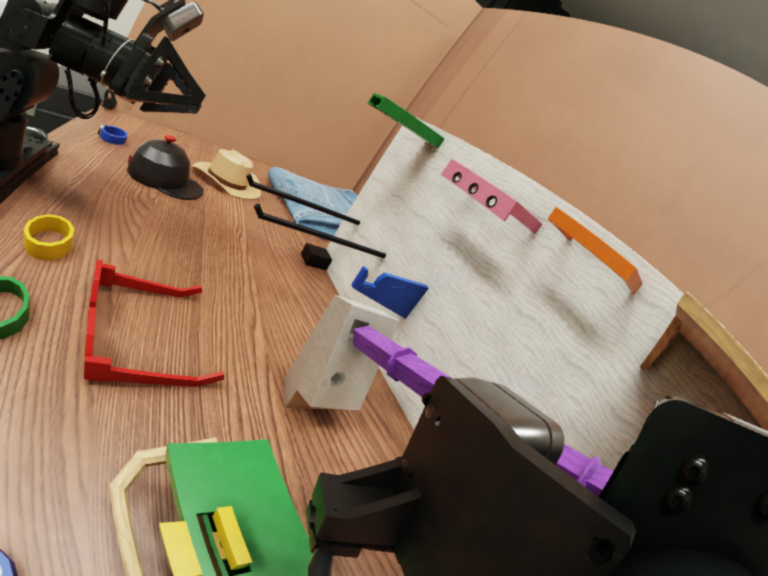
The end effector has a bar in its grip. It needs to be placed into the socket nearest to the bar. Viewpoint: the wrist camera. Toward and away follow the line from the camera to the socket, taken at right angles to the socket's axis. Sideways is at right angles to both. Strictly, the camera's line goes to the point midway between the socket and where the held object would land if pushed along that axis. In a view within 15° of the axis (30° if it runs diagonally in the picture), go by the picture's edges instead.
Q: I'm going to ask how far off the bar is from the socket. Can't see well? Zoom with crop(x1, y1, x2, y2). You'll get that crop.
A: crop(320, 300, 420, 400)
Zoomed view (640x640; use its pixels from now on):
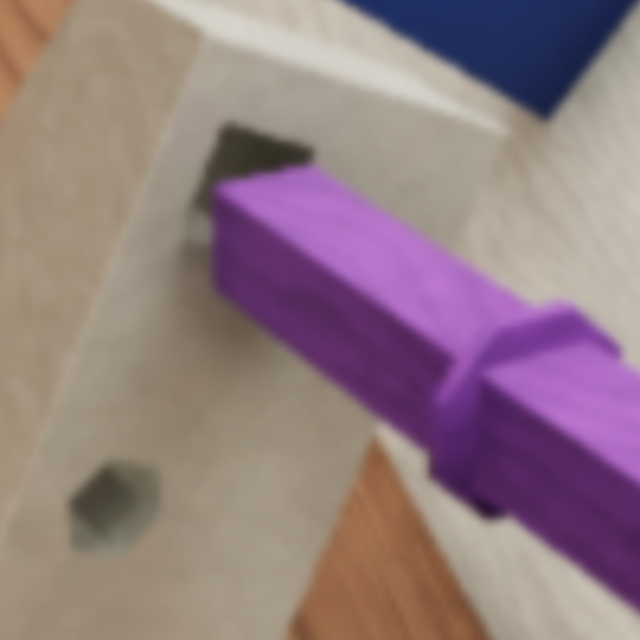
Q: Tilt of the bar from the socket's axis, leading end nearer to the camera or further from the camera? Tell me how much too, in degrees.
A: further, 4°
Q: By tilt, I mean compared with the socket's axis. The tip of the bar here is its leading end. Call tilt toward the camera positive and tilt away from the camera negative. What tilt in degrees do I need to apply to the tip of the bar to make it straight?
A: +4°
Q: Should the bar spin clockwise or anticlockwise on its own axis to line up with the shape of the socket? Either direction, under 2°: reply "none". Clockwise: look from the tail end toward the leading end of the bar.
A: clockwise
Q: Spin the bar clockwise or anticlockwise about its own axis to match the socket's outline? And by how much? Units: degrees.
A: clockwise, 26°
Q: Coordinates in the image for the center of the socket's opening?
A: (247, 192)
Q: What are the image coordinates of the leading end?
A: (262, 227)
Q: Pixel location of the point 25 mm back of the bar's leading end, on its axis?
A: (371, 304)
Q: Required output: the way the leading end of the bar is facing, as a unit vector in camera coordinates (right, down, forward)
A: [-0.55, -0.24, 0.80]
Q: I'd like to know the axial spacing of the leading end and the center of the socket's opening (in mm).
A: 3 mm
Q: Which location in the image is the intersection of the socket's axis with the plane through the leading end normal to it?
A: (262, 201)
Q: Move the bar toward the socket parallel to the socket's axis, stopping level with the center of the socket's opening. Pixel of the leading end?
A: (248, 217)
